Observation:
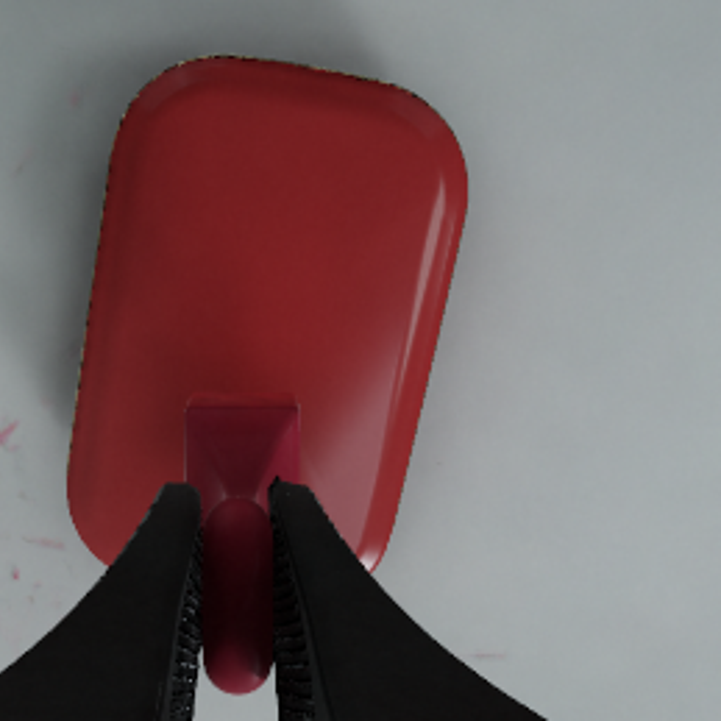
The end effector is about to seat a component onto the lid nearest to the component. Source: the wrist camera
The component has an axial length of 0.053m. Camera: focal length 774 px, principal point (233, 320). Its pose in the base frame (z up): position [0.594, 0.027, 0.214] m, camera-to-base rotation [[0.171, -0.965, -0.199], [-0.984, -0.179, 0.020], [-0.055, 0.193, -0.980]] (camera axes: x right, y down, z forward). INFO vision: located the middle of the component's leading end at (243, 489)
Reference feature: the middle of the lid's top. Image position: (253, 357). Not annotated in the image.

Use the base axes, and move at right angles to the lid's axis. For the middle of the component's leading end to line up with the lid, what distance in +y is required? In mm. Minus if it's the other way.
2
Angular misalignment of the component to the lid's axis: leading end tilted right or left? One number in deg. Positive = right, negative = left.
-1
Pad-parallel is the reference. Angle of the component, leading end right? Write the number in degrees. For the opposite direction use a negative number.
2
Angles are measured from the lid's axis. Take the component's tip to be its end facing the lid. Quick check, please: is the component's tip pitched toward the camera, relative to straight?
No
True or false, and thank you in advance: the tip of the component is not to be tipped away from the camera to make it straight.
True
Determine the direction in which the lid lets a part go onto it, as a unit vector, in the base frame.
[0.00, 0.00, -1.00]
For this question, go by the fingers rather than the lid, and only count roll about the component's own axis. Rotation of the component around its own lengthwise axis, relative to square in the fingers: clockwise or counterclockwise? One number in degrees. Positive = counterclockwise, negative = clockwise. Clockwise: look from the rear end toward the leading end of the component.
1
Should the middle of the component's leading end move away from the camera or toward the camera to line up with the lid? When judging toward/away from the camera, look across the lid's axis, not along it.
toward
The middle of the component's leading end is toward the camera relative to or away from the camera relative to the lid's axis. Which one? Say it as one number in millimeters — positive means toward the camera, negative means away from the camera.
-21
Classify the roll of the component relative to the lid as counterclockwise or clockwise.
counterclockwise
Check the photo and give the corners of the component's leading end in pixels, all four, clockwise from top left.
(191, 390), (296, 391), (295, 586), (192, 585)
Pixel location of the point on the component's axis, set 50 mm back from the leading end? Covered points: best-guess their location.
(237, 603)
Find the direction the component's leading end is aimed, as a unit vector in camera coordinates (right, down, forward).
[0.03, -0.10, 0.99]
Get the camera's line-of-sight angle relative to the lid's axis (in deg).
14°
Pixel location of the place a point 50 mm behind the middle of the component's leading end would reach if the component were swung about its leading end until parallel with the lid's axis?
(228, 633)
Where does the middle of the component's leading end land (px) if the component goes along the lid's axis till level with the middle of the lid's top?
(248, 442)
